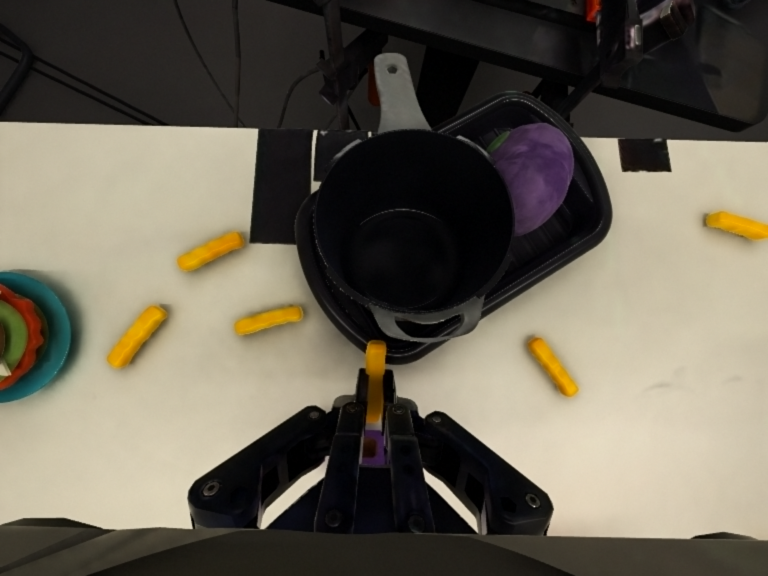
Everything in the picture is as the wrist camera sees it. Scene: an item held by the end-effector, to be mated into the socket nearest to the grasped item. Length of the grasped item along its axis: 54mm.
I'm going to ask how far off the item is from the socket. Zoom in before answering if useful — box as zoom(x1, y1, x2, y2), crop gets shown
zoom(270, 350, 410, 490)
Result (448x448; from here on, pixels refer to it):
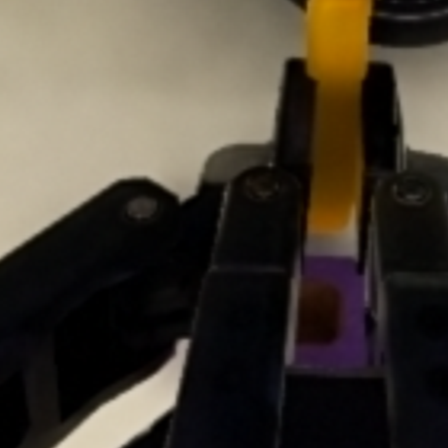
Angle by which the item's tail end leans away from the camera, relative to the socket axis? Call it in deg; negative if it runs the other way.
+14
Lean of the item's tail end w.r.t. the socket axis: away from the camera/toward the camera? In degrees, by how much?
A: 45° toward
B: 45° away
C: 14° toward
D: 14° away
D
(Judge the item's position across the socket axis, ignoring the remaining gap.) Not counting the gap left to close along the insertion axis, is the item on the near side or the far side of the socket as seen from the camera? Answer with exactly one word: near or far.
far
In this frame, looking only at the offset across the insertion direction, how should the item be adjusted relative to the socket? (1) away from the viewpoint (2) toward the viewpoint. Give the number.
2
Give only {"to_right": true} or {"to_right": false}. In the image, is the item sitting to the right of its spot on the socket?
{"to_right": true}
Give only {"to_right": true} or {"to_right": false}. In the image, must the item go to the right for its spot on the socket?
{"to_right": false}
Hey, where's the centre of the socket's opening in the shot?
[306, 311]
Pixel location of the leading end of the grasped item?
[323, 222]
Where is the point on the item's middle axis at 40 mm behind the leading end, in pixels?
[337, 40]
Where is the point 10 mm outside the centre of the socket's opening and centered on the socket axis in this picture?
[309, 278]
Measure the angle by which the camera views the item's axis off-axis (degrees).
56°
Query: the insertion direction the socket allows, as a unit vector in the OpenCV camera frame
[-0.08, 0.91, 0.40]
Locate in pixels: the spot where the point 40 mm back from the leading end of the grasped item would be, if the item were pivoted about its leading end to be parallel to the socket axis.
[335, 67]
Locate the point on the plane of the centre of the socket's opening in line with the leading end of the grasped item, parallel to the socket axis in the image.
[317, 292]
